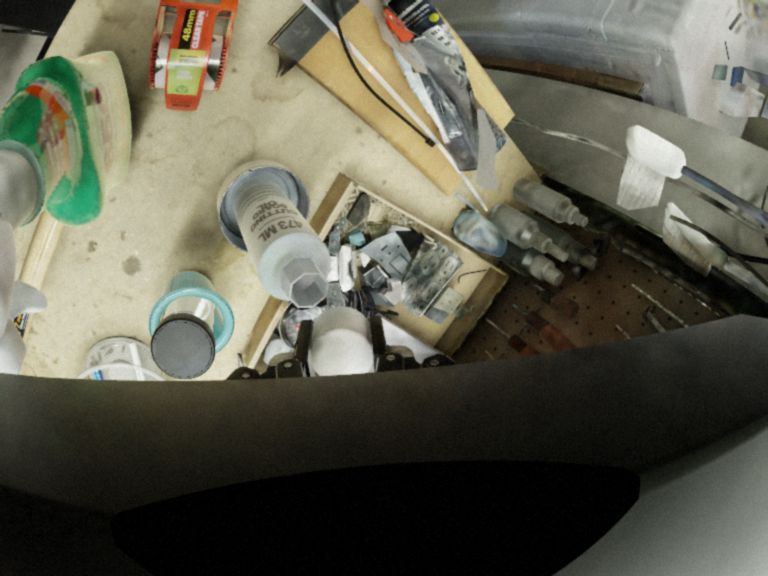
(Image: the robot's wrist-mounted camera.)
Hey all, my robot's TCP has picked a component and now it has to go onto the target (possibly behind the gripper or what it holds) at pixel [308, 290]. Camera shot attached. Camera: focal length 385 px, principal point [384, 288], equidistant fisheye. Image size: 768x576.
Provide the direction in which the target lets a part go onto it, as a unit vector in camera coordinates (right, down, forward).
[-0.46, -0.51, 0.73]
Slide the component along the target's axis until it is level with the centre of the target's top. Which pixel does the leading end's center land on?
[318, 295]
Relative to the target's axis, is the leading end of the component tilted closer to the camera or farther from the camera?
Farther
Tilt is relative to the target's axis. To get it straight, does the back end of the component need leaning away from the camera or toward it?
Away from the camera
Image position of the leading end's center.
[341, 332]
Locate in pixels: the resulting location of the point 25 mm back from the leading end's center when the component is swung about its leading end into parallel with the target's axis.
[360, 361]
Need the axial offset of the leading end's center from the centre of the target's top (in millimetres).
38.9 mm
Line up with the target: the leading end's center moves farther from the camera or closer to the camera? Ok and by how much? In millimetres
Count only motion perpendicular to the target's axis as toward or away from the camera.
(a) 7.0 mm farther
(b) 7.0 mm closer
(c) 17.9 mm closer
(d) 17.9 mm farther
b
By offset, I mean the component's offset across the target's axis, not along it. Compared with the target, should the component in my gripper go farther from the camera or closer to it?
It should go closer to the camera.
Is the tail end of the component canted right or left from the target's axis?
Left
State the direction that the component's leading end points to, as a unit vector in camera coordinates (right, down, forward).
[-0.09, -0.39, 0.91]
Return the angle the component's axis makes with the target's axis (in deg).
24 deg
